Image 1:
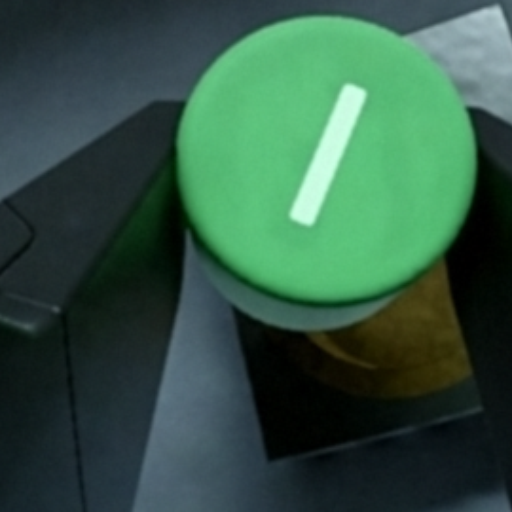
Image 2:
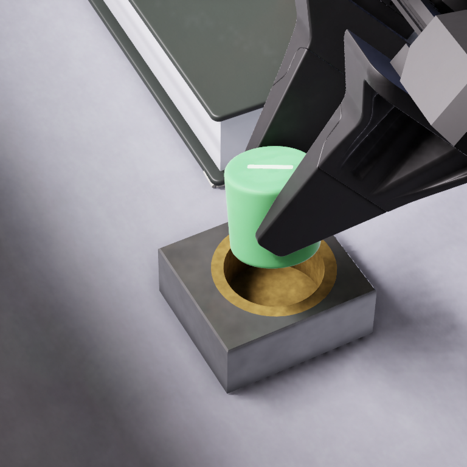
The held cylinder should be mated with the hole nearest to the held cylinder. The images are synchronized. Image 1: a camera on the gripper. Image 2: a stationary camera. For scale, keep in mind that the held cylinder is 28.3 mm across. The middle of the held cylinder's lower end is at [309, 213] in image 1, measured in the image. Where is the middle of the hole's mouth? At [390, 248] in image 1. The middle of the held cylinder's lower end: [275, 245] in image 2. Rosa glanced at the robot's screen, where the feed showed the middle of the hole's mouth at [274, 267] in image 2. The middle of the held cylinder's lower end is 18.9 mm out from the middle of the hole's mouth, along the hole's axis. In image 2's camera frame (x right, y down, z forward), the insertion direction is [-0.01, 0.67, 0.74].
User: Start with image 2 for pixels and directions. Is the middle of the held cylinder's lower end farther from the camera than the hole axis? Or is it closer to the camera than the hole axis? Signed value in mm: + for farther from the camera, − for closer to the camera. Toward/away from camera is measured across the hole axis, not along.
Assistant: -7.2
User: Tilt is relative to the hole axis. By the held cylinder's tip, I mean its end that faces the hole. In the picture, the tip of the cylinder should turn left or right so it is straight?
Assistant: left
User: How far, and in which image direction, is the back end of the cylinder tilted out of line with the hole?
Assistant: 5° to the left
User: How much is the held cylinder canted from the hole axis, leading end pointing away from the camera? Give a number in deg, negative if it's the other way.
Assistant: -16
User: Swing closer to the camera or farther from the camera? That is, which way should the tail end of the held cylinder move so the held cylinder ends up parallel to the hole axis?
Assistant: Closer
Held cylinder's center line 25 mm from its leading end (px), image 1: [326, 162]
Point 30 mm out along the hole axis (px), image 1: [349, 208]
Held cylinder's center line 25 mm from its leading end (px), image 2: [270, 176]
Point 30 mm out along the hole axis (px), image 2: [276, 204]
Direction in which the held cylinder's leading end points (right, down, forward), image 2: [0.07, 0.84, 0.53]
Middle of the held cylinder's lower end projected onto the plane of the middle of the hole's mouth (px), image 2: [274, 284]
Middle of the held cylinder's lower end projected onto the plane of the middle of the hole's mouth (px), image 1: [339, 237]
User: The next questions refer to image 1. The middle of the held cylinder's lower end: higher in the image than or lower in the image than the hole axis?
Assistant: Higher
